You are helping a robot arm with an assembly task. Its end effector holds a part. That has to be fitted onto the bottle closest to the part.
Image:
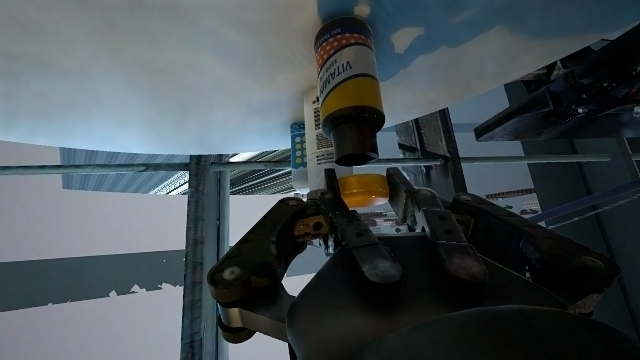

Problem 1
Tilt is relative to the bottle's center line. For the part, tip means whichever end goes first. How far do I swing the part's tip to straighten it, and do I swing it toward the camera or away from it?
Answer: 2°, toward the camera
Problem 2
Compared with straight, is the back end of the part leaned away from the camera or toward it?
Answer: Toward the camera
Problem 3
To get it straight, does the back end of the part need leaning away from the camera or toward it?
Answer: Away from the camera
